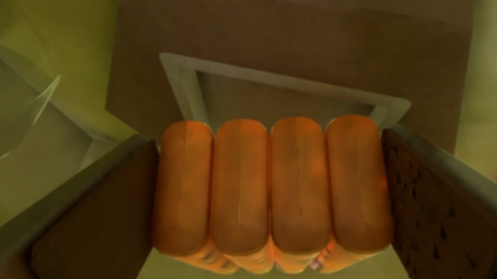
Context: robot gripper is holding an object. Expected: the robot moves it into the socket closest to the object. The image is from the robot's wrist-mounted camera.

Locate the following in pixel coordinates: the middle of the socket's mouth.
(274, 145)
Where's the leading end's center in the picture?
(271, 165)
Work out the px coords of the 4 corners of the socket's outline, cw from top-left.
(175, 65), (392, 108), (330, 189), (210, 165)
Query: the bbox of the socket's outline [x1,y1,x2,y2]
[175, 65, 392, 189]
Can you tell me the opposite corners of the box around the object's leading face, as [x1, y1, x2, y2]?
[169, 111, 370, 195]
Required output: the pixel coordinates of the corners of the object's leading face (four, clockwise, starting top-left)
(169, 118), (370, 111), (330, 192), (217, 195)
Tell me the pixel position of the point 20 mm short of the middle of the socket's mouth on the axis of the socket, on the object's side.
(265, 187)
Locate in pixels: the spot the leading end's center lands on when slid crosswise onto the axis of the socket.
(268, 171)
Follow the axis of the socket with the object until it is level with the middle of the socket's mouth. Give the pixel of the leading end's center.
(277, 138)
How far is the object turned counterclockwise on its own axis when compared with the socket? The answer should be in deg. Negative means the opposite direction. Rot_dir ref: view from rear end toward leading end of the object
+5.1
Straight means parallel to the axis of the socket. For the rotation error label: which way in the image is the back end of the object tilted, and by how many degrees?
Right, 11.9°
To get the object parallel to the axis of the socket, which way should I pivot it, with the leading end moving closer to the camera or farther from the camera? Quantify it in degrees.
closer, 1.1 degrees
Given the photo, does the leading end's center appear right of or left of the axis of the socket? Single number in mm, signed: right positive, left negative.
+1
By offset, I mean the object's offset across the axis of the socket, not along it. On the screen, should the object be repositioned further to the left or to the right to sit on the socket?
It should be repositioned further to the left.
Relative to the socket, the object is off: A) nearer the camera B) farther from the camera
A
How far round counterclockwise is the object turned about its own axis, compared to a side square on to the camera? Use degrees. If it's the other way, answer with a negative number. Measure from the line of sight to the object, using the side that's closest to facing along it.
+1.2
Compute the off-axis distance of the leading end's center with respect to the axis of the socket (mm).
6 mm
